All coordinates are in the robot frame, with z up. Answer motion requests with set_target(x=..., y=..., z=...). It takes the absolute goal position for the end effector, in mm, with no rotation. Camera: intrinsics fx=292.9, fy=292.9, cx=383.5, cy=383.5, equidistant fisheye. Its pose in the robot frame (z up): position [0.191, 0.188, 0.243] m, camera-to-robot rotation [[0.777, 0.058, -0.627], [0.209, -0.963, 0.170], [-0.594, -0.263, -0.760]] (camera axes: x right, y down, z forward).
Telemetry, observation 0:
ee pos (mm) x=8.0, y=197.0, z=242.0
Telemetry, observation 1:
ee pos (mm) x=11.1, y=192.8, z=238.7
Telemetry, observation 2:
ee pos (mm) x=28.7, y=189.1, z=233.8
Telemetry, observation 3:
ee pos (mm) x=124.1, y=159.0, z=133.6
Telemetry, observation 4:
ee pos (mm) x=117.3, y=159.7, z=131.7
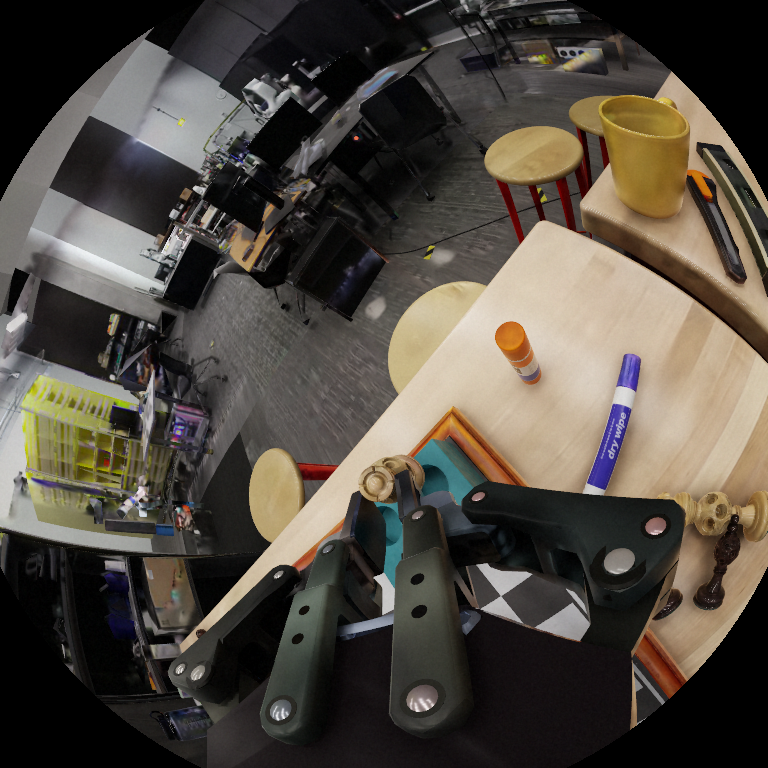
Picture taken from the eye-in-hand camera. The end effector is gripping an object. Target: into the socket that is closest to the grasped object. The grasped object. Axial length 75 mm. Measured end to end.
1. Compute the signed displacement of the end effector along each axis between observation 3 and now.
x=-6.8, y=0.7, z=-1.9

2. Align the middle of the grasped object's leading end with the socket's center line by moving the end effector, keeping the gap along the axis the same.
set_target(x=126.3, y=154.5, z=131.7)
